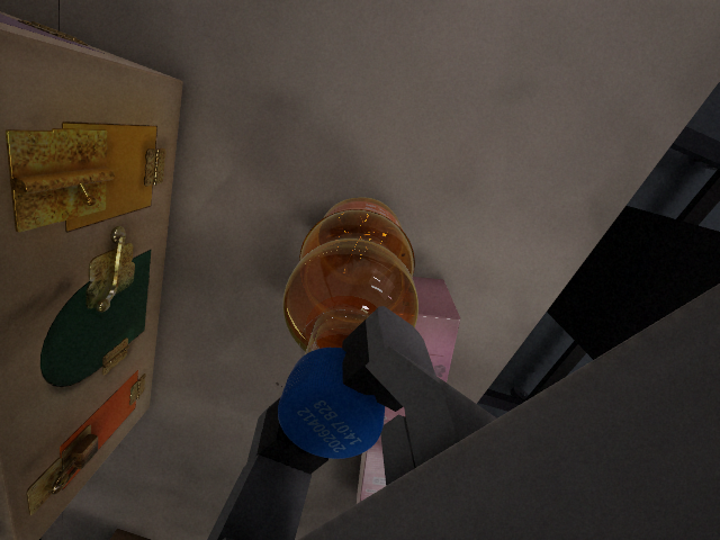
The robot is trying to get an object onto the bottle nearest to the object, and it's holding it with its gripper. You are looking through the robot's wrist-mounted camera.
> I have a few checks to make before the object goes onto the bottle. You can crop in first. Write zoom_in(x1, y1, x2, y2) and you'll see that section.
zoom_in(250, 310, 430, 490)
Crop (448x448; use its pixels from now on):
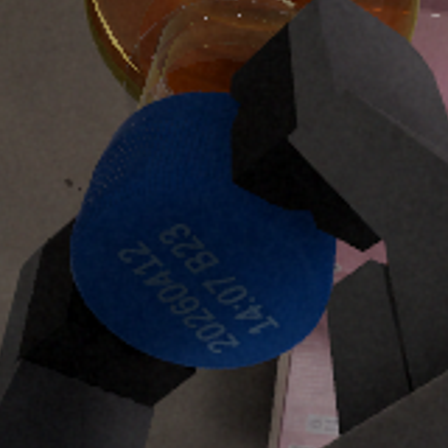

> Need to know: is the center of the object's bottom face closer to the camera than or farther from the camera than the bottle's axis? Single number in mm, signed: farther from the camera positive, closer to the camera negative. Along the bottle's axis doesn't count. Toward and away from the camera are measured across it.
-2

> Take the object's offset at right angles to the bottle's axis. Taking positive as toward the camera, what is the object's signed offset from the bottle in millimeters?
+2 mm

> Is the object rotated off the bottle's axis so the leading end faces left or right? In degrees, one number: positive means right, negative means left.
3
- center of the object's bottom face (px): (219, 184)
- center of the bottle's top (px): (232, 111)
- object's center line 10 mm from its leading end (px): (203, 253)
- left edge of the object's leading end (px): (104, 162)
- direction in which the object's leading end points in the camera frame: [0.11, -0.39, 0.91]
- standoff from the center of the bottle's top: 16 mm
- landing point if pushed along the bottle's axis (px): (232, 99)
